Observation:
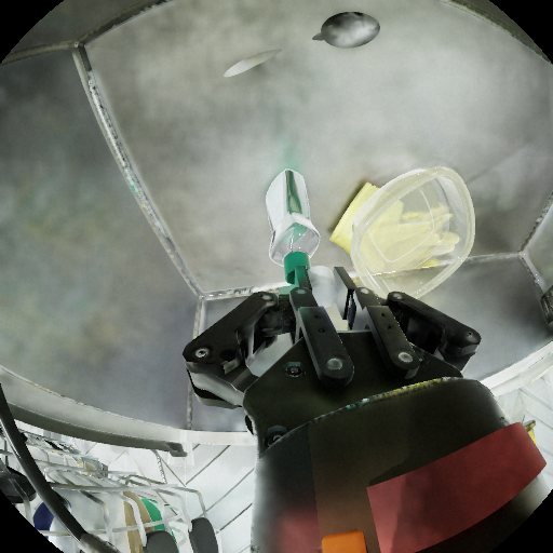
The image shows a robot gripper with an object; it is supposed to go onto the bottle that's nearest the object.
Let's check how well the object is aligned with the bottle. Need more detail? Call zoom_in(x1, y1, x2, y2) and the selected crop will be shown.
zoom_in(250, 220, 370, 340)
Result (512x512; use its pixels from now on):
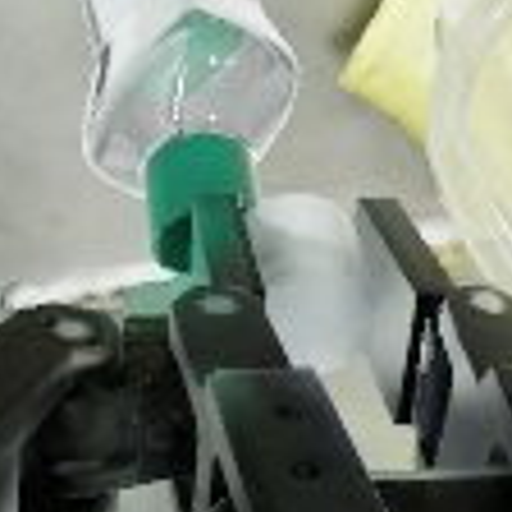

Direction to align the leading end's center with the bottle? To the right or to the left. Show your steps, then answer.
Leading end at (290, 250), bottle at (209, 243)
Gap along the axis ≈ 4.9 mm
Pushed straight on, it lands at (285, 226)
Its miss has a component of 77.6 px to the right
Scale that way ≈ 5.88 px/mm
Offset = 77.6 / 5.88 = 13.2 mm
Answer: left

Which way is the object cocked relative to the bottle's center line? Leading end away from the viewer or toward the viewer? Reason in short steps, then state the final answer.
If it were straight, the object would be seen about 54° from end-on
It's seen about 41° from end-on
Its tail end leans 54 - 41 = 13° toward the viewer, so its leading end points away from the viewer
Answer: away
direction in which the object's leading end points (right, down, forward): [-0.03, -0.63, 0.78]
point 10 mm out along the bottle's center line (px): (216, 291)
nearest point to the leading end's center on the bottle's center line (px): (213, 266)
